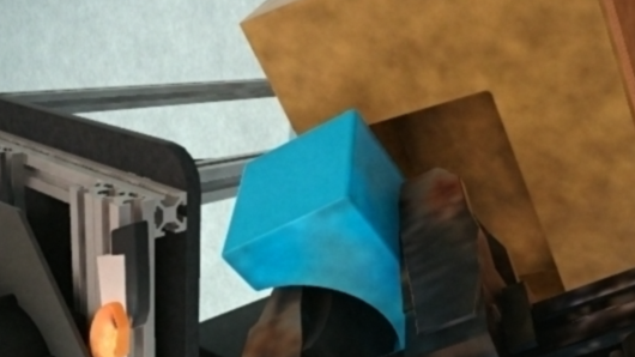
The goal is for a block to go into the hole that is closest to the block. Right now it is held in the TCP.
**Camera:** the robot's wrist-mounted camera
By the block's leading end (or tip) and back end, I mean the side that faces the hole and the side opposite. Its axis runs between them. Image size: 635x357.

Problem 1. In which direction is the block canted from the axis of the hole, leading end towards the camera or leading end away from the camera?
towards

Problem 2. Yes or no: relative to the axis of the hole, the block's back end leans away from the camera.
yes

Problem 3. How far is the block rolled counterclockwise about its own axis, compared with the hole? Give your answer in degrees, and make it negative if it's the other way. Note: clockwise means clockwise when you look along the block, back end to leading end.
6

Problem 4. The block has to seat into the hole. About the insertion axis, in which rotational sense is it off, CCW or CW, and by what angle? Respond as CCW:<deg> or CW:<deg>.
CCW:6
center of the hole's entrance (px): (471, 220)
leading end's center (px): (371, 229)
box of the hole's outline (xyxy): [364, 89, 572, 324]
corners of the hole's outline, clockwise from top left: (364, 126), (489, 89), (572, 307), (457, 324)
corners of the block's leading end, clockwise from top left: (243, 163), (355, 106), (485, 287), (384, 324)
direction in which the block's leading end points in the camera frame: [0.05, -0.63, 0.77]
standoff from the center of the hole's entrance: 14.4 mm
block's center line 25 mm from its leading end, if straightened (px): (341, 298)
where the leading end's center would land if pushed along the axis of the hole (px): (385, 196)
